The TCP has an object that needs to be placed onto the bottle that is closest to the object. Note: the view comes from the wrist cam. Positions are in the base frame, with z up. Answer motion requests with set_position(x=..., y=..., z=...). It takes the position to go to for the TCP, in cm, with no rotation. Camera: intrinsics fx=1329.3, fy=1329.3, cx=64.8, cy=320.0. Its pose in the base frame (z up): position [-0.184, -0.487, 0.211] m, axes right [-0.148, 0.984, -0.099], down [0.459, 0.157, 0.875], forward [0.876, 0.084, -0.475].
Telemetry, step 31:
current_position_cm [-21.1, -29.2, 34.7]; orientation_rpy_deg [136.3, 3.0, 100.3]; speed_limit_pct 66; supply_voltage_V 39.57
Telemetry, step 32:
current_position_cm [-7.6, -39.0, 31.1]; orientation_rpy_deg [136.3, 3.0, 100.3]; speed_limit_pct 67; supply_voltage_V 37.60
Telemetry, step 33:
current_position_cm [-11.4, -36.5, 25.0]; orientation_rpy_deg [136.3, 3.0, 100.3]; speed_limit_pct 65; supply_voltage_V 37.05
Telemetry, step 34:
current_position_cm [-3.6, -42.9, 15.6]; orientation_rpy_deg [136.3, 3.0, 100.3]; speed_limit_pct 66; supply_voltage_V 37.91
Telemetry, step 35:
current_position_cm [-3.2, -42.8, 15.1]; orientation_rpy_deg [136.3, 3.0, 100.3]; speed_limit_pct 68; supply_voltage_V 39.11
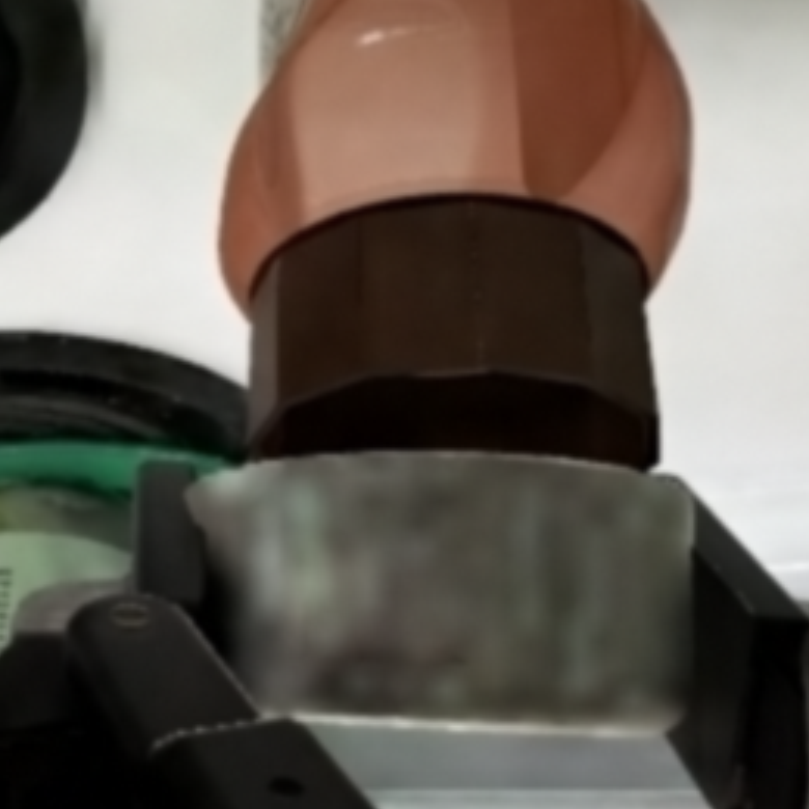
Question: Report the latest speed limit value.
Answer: 68%
